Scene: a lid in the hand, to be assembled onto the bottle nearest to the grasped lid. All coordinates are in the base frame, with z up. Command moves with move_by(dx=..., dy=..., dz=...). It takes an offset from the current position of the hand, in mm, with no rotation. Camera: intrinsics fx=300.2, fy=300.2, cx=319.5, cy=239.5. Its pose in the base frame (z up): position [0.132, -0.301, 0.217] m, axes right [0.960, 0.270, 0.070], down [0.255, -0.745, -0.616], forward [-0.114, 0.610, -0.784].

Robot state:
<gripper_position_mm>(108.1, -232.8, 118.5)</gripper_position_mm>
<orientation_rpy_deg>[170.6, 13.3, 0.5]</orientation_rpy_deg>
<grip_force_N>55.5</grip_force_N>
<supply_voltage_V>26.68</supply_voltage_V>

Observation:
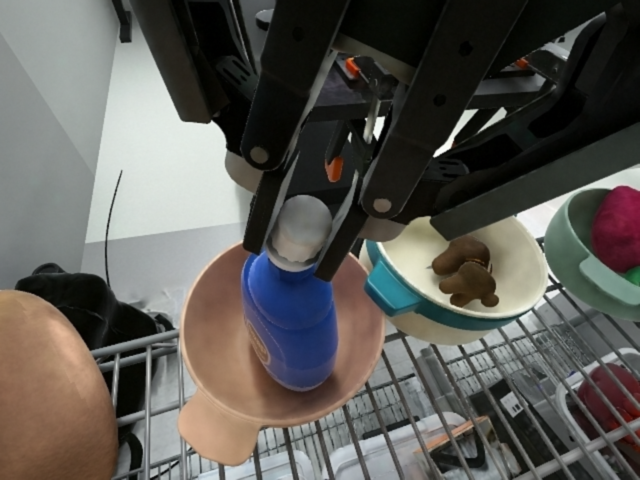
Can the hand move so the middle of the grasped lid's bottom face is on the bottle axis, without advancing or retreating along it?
move_by(dx=-1.7, dy=0.2, dz=0.0)
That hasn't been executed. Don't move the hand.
move_by(dx=0.0, dy=0.0, dz=0.0)
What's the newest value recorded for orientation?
[170.6, 13.3, 0.5]
